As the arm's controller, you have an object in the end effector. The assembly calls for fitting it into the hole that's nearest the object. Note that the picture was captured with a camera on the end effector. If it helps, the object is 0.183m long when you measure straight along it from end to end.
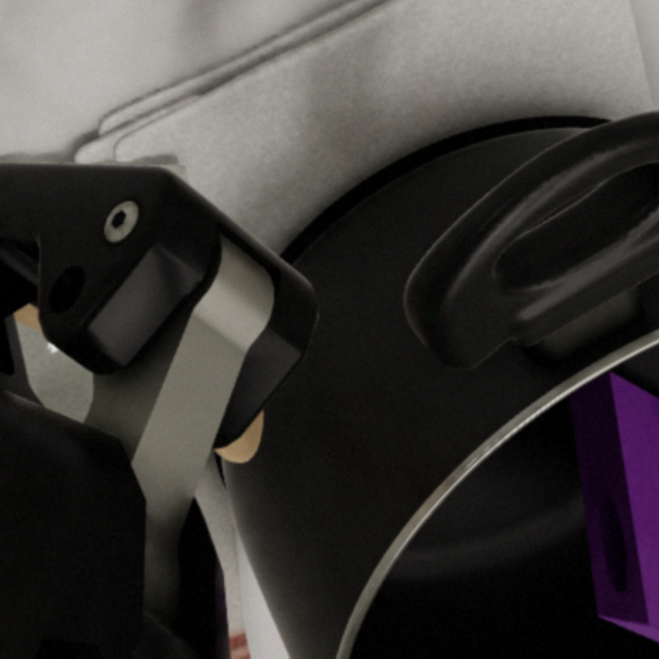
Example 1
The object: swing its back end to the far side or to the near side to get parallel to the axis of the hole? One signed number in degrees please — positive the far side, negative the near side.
13
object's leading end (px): (259, 418)
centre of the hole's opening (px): (613, 541)
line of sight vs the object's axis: 33°
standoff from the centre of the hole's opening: 168.2 mm
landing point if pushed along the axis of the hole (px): (606, 576)
